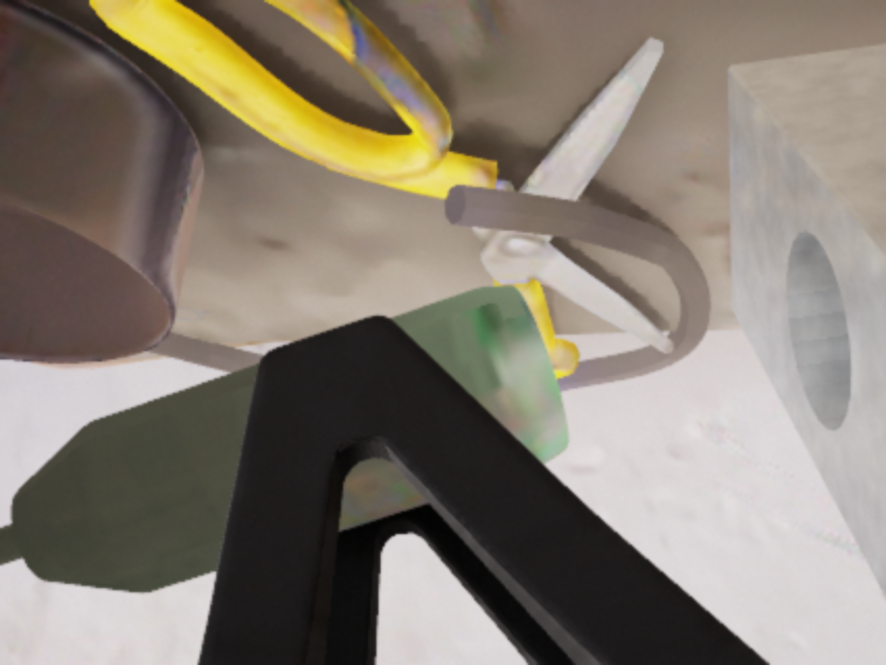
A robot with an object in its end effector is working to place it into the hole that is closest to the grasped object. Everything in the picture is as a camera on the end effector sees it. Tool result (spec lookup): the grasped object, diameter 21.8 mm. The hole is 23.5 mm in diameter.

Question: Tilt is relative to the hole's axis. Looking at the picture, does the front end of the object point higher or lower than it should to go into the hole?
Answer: higher
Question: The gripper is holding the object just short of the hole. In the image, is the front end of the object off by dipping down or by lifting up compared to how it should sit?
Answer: up
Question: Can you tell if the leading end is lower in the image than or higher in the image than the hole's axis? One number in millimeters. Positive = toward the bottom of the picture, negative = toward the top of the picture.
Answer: -0.5
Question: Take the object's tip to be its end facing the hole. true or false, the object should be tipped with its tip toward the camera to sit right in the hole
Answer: true
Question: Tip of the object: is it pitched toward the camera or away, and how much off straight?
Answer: Away, 5°
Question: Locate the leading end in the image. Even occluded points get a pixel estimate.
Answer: [541, 366]
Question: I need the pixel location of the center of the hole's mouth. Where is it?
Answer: [816, 331]
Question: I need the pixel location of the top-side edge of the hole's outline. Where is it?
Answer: [801, 231]
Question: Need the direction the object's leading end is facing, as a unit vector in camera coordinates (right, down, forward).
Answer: [0.94, -0.31, 0.13]
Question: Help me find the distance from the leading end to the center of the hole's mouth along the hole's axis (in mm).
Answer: 32.7
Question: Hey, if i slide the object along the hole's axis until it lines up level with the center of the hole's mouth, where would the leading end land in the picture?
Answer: [816, 326]
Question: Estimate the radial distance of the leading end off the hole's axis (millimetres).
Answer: 0.7
